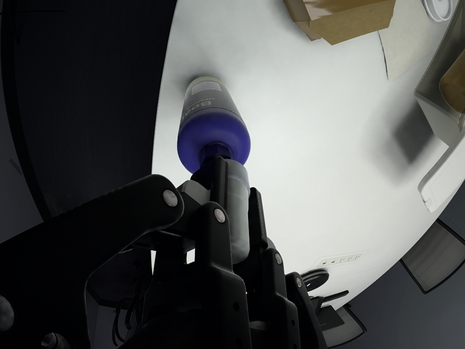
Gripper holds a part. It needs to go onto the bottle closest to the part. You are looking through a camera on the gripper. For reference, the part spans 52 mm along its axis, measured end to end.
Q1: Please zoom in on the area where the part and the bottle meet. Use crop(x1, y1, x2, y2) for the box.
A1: crop(170, 110, 270, 210)
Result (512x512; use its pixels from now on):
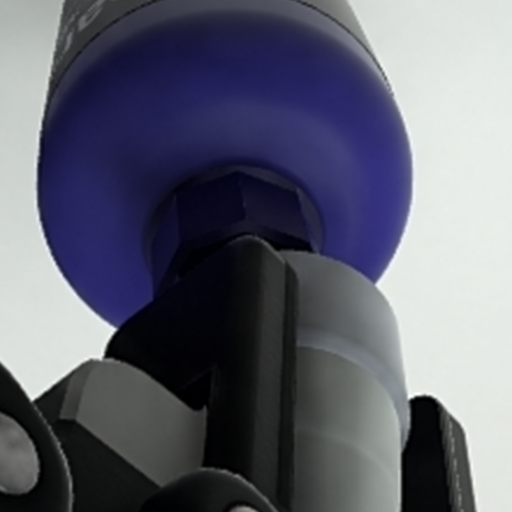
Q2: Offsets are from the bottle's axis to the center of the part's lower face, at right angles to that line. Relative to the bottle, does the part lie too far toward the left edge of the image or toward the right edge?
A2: It lies too far toward the right edge.
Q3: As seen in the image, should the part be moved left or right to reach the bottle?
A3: Left
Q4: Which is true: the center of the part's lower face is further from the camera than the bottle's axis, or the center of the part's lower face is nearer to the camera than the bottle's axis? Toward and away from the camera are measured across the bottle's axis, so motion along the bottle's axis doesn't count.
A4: Further
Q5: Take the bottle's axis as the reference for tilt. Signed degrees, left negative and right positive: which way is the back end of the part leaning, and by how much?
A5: -7°
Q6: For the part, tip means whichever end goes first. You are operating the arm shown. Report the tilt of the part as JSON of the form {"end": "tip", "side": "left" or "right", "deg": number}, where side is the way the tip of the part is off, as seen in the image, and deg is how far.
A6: {"end": "tip", "side": "right", "deg": 7}
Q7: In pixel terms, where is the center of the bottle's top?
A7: (242, 295)
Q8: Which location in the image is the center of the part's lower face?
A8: (287, 343)
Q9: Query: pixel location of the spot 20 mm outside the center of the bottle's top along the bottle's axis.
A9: (261, 414)
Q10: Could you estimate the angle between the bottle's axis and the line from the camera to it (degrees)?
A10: 35 deg
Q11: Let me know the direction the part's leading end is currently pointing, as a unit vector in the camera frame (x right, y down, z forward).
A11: [-0.02, -0.59, 0.80]
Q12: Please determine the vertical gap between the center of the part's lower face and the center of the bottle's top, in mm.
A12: 4 mm
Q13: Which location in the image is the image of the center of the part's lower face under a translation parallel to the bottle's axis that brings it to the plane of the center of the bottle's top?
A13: (283, 323)
